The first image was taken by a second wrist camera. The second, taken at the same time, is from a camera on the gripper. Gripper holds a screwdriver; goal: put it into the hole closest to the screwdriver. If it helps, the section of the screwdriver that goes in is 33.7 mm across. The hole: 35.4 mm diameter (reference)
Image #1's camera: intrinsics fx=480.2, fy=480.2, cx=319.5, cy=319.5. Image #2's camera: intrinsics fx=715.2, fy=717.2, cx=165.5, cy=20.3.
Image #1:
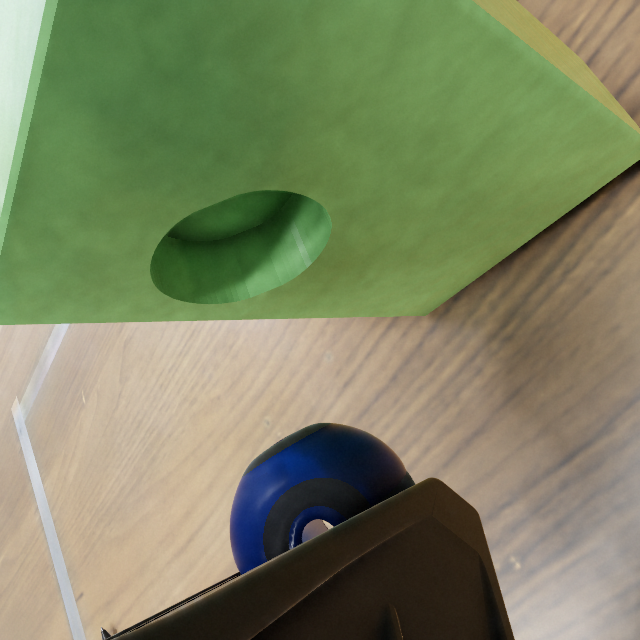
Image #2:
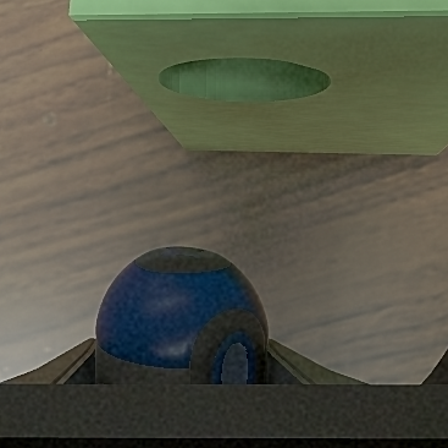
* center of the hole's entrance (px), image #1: [245, 255]
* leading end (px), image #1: [281, 439]
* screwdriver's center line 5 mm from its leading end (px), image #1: [294, 463]
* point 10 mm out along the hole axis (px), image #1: [261, 298]
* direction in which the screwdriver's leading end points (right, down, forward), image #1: [-0.51, -0.84, 0.18]
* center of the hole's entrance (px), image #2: [243, 82]
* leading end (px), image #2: [183, 251]
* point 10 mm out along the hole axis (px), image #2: [242, 130]
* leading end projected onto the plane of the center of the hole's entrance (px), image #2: [190, 84]
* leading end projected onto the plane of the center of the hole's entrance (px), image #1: [229, 288]
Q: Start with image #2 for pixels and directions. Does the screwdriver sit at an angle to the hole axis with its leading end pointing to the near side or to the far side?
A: near side
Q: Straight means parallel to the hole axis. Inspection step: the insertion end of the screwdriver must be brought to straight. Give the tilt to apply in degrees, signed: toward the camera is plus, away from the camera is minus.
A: -14°
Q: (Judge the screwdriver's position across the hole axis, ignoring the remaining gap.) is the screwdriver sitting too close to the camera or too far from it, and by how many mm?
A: too far from the camera, 3.6 mm
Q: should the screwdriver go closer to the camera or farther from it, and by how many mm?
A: closer to the camera, 3.6 mm
